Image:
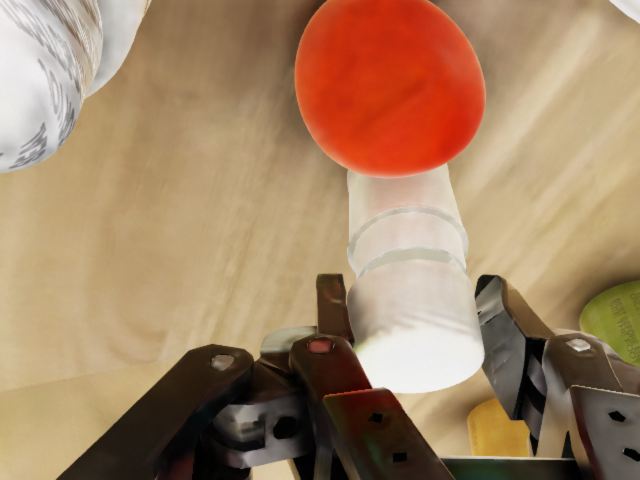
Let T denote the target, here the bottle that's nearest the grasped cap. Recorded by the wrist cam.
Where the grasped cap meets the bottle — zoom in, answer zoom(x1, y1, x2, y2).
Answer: zoom(280, 150, 510, 380)
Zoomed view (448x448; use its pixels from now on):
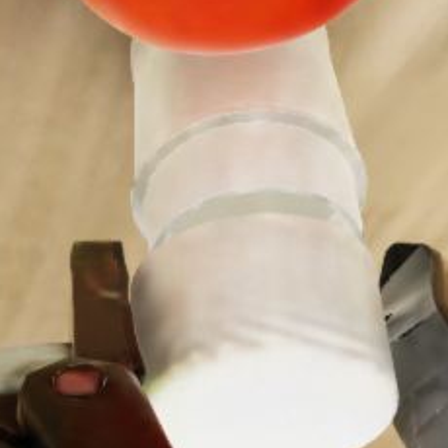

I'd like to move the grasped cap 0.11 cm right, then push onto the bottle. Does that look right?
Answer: Not yet. Swing the grasped cap's tail end 6.3 degrees closer to the camera, pivoting on its leading end. Then make that move, and push it straight on.

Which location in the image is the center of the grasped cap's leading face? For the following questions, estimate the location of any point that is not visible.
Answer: (251, 287)

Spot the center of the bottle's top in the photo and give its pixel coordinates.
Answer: (257, 263)

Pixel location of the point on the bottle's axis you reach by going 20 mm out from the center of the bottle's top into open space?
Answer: (271, 384)

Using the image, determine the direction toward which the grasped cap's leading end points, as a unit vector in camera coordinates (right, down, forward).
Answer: [-0.02, -0.77, 0.63]

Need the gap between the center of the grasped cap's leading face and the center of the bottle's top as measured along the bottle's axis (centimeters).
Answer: 0.37 cm
